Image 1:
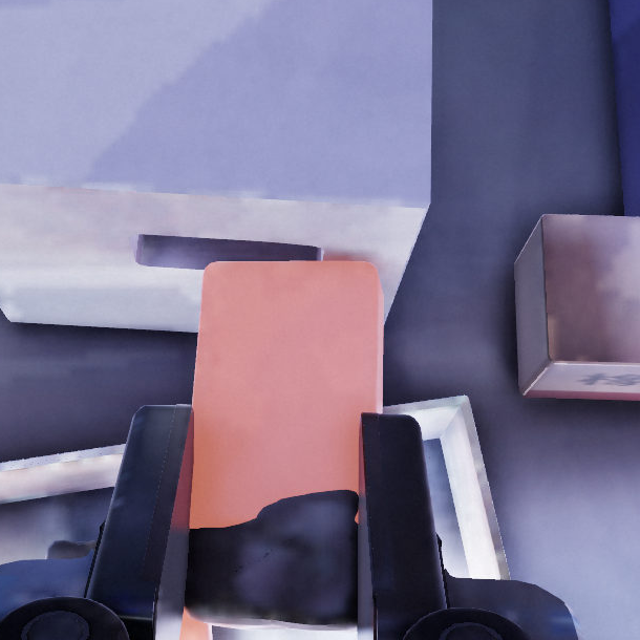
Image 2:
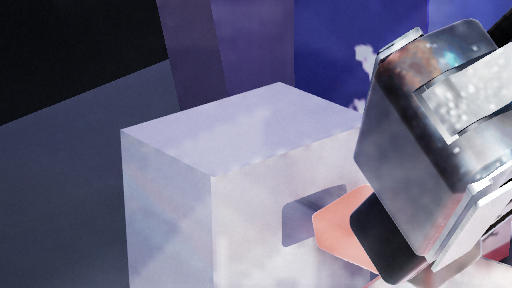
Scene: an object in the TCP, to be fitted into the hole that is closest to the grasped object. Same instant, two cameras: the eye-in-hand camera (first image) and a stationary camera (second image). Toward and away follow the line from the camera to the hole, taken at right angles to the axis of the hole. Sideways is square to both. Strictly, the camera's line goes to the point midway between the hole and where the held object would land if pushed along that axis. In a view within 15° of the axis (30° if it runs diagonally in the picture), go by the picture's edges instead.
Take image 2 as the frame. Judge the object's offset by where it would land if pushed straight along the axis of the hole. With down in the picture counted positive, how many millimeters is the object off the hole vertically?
-3.5 mm
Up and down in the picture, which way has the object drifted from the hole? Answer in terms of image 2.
Up
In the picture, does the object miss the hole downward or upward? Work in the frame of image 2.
It misses upward in the picture.
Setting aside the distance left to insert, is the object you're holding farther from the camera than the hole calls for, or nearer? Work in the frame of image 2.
Farther
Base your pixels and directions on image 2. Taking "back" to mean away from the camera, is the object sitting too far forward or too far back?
too far back
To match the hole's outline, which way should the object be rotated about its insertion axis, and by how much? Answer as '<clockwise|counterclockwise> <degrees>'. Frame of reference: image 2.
clockwise 10
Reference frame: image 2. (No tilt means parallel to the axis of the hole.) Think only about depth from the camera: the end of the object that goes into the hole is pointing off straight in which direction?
Away from the camera
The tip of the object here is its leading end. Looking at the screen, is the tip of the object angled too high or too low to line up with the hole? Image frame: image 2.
Too low
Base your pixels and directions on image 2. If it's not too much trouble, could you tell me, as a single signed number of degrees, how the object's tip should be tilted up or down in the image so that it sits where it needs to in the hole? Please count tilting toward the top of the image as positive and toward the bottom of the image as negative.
+3°
